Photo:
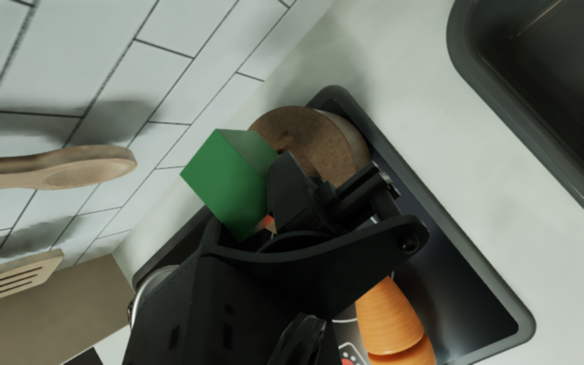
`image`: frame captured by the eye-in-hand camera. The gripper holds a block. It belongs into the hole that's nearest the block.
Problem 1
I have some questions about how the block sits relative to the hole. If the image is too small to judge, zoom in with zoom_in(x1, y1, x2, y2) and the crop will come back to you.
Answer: zoom_in(160, 70, 380, 290)
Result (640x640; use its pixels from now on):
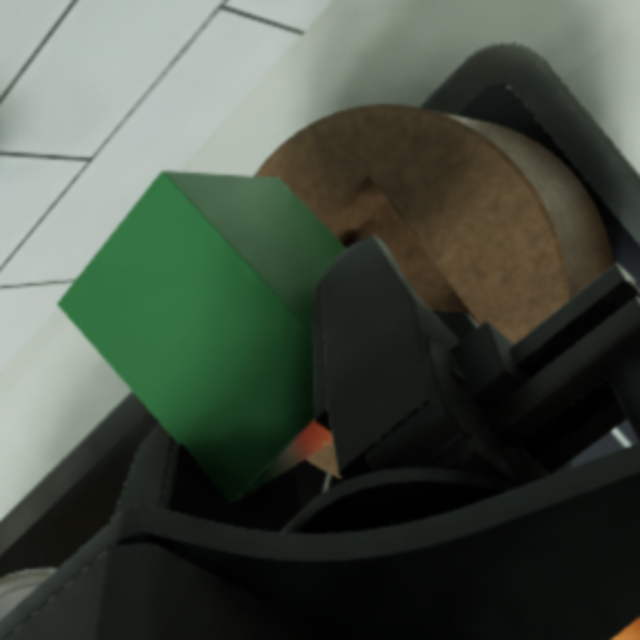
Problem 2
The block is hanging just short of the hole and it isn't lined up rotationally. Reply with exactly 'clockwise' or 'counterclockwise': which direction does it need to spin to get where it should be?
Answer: clockwise
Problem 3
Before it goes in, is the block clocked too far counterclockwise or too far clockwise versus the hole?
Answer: counterclockwise
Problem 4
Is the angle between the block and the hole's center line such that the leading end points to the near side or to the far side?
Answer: Far side
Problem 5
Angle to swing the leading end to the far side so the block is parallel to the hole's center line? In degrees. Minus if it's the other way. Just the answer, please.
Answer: -6
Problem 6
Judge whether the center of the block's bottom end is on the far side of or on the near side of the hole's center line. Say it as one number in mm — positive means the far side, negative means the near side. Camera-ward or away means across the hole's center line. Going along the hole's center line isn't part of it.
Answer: 0.2
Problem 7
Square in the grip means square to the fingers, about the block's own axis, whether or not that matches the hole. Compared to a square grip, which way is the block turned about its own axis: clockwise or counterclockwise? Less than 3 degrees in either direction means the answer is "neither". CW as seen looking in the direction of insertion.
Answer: Counterclockwise
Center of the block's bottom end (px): x=306, y=311
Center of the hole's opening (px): x=378, y=302
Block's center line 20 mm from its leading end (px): x=252, y=324
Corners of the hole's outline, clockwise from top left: x=273, y=265, x=368, y=174, x=493, y=343, x=387, y=426
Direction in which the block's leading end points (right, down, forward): [0.33, -0.12, 0.94]
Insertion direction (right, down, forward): [0.43, -0.12, 0.90]
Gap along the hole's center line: 27.4 mm
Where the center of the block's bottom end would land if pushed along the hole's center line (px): x=375, y=296
